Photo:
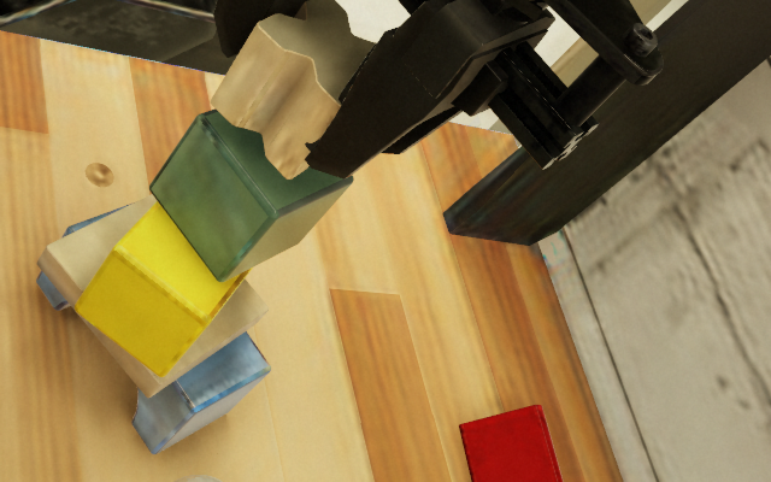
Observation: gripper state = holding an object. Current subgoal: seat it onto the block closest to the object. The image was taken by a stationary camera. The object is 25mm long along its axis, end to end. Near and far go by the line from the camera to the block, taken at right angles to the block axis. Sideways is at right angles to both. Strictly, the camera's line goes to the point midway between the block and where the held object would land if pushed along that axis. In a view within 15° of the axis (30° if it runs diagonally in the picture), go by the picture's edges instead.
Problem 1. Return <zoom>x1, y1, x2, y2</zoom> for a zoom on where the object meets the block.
<zoom>60, 0, 420, 360</zoom>
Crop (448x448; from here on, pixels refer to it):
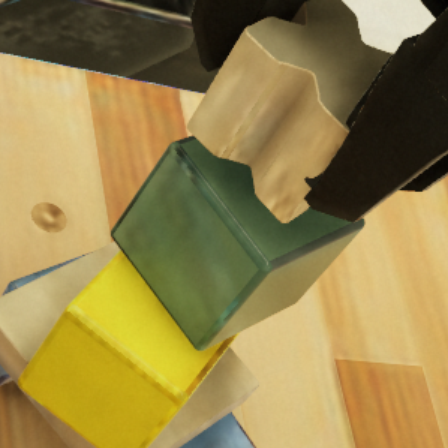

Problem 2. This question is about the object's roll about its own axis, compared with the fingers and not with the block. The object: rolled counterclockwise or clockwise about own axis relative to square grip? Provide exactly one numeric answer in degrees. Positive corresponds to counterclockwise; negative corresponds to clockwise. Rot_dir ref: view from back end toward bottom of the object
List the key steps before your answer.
Across its bottom, its midline runs from [226, 102] to [324, 199]
Square in the fingers, that would run from [233, 99] to [317, 202]
So it's rolled about 9° counterclockwise
Answer: 9

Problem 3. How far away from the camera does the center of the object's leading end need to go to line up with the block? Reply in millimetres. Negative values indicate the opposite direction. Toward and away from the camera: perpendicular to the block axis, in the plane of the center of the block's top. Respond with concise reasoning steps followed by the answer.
Bottom at [275, 150], block at [273, 182]
Gap along the axis ≈ 8.1 mm
Pushed straight on, it lands at [254, 177]
Its miss has a component of 7.2 px toward the camera
Scale that way ≈ 3.68 px/mm
Offset = 7.2 / 3.68 = 2.0 mm
Answer: 2.0

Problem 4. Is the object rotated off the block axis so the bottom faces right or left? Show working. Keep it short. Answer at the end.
Bottom at [275, 150]
20 mm back along its center line: [326, 76]
If it were straight, that would be at [329, 78]
The difference has a component of 4.4 px left
At about 6.02 px/mm, that's 4.4 / 6.02 = 0.7 mm
Its back end leans asin(0.7 / 20) = 2° that way, so its bottom points right
Answer: Right

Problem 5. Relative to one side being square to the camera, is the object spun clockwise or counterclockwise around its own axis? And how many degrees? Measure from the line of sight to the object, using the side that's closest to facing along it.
Clockwise, 15°

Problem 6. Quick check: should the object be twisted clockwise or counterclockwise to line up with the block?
clockwise

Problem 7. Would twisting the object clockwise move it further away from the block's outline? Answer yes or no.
No

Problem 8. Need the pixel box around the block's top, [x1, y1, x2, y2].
[168, 102, 371, 270]

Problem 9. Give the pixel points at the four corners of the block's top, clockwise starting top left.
[168, 140], [277, 102], [371, 221], [268, 270]

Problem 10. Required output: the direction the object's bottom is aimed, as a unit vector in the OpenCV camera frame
[-0.49, 0.55, 0.68]
